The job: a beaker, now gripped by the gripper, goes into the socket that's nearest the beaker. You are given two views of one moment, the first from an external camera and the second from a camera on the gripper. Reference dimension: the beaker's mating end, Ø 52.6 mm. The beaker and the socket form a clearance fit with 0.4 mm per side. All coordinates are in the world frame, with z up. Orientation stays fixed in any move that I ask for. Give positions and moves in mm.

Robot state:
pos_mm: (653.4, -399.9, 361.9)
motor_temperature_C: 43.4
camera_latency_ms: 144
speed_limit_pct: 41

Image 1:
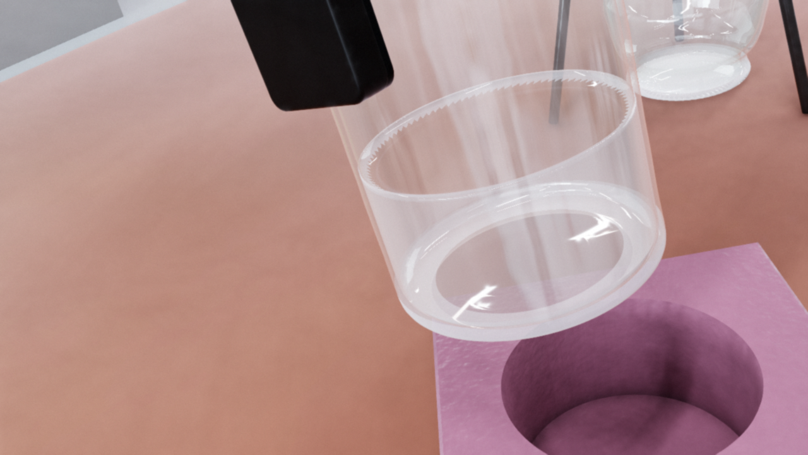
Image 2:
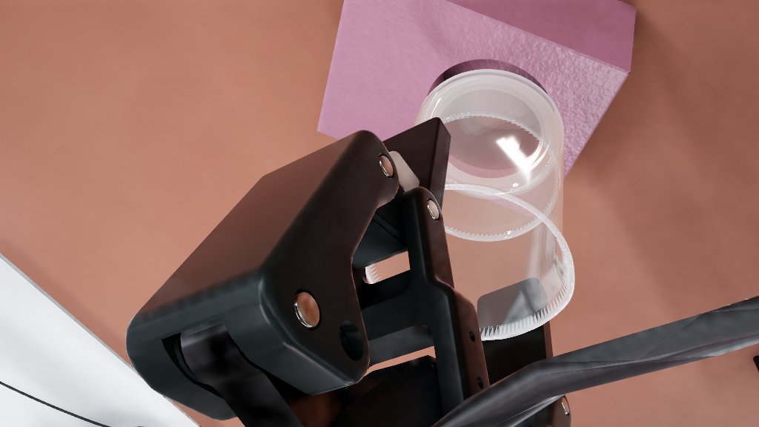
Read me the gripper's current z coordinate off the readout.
361.9 mm

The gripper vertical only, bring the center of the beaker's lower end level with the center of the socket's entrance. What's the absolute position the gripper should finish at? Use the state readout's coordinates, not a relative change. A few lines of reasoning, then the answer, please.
Now at (653.4, -399.9, 361.9)
Move by (0.0, 0.0, -32.0)
x: 653.4 + 0.0 = 653.4
y: -399.9 + 0.0 = -399.9
z: 361.9 - 32.0 = 329.9
=> (653.4, -399.9, 329.9)

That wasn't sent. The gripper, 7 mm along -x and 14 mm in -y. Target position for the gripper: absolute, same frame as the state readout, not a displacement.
(646.4, -413.9, 361.9)
